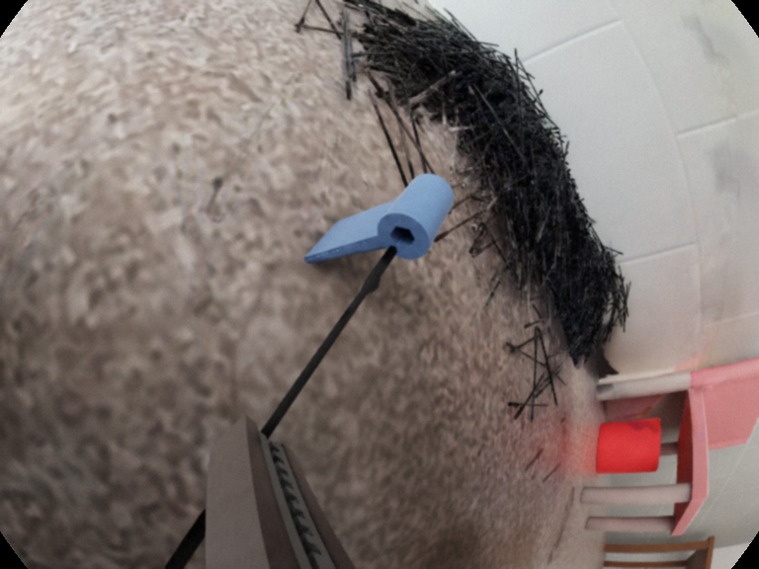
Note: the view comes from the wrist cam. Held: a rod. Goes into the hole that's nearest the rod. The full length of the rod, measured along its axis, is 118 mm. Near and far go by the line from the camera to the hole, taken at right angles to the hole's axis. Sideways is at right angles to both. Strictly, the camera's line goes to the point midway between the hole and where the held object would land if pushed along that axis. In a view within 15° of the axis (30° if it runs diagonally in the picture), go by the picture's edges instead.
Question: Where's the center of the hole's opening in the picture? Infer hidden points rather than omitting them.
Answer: (402, 237)
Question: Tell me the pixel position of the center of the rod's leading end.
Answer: (394, 248)
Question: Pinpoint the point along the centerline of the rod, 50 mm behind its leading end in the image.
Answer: (319, 354)
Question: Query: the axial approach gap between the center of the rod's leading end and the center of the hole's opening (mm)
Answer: 2.5 mm
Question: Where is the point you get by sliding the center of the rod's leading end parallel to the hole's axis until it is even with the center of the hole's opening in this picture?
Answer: (397, 244)
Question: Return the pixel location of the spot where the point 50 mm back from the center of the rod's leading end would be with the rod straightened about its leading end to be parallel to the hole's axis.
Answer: (319, 360)
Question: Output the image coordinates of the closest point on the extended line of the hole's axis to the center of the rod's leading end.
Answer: (399, 241)
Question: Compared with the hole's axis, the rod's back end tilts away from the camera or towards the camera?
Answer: Towards
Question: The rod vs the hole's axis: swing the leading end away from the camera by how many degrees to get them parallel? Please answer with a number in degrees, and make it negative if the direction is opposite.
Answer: -4
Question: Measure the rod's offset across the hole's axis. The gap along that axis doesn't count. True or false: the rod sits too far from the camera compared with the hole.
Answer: True
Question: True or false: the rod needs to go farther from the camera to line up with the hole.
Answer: False
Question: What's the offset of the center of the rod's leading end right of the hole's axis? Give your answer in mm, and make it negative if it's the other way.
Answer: -0.2
